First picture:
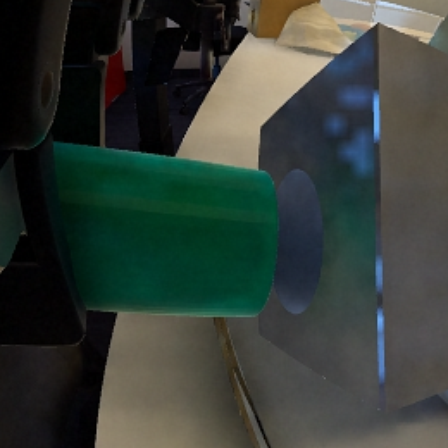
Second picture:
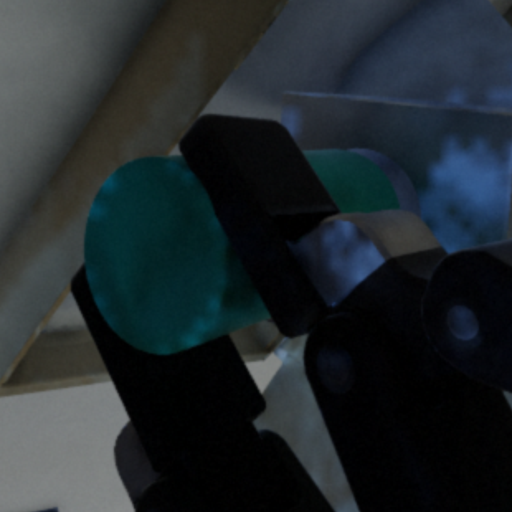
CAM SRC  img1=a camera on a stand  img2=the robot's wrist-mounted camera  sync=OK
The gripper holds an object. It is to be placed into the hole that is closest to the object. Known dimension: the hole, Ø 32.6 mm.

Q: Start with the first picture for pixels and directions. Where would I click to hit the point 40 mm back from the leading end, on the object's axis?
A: [73, 225]
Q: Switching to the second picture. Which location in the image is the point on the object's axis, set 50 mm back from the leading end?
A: [191, 247]
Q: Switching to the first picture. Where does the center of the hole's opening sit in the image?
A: [290, 241]
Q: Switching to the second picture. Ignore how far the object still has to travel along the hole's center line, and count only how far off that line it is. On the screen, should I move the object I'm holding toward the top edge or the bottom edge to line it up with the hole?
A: bottom
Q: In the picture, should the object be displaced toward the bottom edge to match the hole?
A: Yes
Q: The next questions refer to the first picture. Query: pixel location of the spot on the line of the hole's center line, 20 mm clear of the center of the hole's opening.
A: [202, 240]
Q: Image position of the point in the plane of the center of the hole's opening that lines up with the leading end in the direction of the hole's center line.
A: [289, 244]
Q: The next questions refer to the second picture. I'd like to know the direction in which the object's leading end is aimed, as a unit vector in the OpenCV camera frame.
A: [0.47, 0.02, 0.88]
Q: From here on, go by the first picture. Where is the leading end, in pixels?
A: [255, 244]
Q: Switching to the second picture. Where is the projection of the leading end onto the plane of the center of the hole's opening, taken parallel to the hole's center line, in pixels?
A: [360, 211]
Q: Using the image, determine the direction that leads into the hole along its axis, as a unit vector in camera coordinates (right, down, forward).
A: [0.53, 0.01, 0.85]
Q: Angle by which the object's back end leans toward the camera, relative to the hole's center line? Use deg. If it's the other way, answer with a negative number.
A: 4
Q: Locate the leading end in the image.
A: [341, 215]
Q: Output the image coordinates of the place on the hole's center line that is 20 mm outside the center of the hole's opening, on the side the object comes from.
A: [312, 225]
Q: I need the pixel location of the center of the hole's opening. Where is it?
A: [361, 214]
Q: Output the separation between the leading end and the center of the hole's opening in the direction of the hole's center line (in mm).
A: 8 mm
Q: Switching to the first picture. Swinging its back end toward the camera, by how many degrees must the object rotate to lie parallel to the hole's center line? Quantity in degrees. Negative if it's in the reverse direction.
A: 1
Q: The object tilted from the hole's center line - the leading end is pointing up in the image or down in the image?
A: Down
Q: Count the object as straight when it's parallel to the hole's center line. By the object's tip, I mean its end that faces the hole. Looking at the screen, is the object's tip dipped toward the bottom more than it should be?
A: Yes
